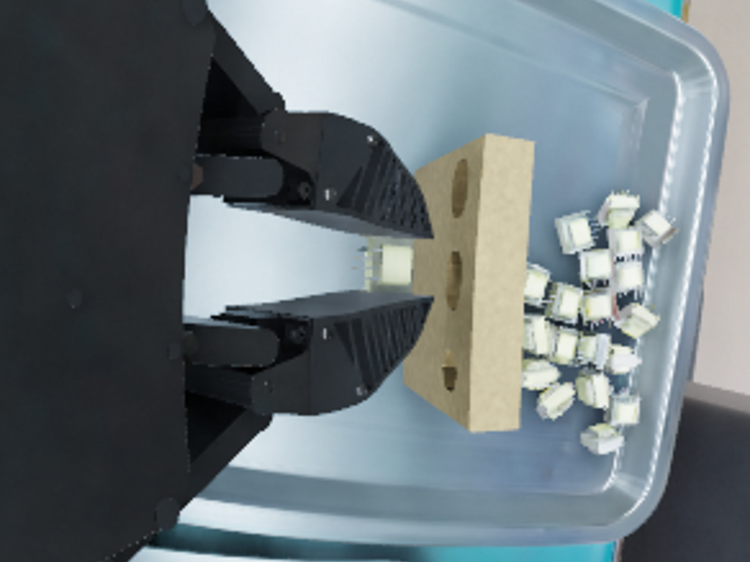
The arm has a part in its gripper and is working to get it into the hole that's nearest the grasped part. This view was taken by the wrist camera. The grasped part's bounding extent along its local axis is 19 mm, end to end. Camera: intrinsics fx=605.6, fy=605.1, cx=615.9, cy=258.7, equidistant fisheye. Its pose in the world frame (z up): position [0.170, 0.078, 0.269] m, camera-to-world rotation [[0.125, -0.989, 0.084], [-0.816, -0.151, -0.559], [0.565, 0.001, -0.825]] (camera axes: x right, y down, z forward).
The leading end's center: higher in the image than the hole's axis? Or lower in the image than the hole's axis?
Higher
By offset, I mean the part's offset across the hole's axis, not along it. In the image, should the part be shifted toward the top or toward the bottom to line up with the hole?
Toward the bottom
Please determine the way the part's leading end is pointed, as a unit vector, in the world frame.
[0.09, -0.99, -0.14]
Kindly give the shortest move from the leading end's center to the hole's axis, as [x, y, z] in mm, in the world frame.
[-3.5, -0.3, -8.0]
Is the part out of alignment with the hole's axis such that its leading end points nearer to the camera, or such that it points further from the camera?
Further
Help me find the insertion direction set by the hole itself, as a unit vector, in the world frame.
[0.08, -1.00, 0.00]
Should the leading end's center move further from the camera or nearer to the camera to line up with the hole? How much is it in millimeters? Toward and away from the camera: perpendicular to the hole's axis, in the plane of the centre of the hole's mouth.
Can't tell exactly from this view: probably between 4 mm further and 16 mm further. A closer look or another angle would help.
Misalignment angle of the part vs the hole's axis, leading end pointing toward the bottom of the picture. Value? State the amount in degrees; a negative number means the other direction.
-0.2
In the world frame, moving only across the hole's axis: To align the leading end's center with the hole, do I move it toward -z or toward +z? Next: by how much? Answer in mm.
Can't tell exactly from this view: somewhere between 15 mm -z and 3 mm -z. A closer look or another angle would help.
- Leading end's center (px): x=409, y=266
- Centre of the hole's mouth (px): x=453, y=279
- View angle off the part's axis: 66.8°
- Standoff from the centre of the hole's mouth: 18 mm
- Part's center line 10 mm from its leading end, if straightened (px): x=380, y=264
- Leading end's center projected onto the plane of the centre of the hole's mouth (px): x=461, y=269
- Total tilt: 8.3°
